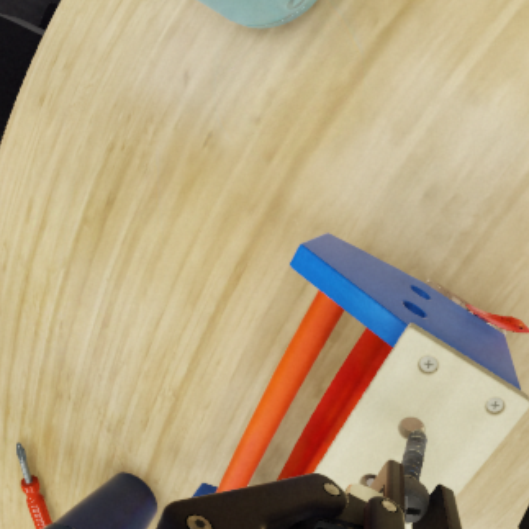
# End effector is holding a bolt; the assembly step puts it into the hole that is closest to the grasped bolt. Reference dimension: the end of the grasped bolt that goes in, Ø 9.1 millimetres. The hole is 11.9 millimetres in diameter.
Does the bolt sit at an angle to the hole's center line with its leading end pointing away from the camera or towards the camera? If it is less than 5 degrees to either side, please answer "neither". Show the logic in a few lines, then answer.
If it were straight, the bolt would be seen about 30° from end-on
It's seen about 37° from end-on
Its back end leans 37 - 30 = 7° away from the camera, so its leading end points towards the camera
Answer: Towards

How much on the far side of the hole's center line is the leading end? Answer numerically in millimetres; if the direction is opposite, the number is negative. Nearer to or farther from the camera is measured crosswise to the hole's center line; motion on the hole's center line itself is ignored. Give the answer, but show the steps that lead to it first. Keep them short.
Leading end at (418, 433), hole at (411, 429)
Gap along the axis ≈ 9.8 mm
Pushed straight in, it lands at (420, 423)
Its miss has a component of 6.5 px towards the camera
Scale that way ≈ 1.81 px/mm
Offset = 6.5 / 1.81 = 3.6 mm
Answer: -3.6

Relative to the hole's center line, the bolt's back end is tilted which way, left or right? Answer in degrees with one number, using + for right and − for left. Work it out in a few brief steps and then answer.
Leading end at (418, 433)
30 mm back along its center line: (409, 475)
If it were straight, that would be at (413, 469)
The difference has a component of 3.1 px left
At about 2.43 px/mm, that's 3.1 / 2.43 = 1.3 mm
Its back end leans asin(1.3 / 30) = 2° that way, so its leading end points right
Answer: -2

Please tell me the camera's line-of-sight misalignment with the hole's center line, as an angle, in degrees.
29

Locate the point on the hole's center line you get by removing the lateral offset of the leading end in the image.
(409, 439)
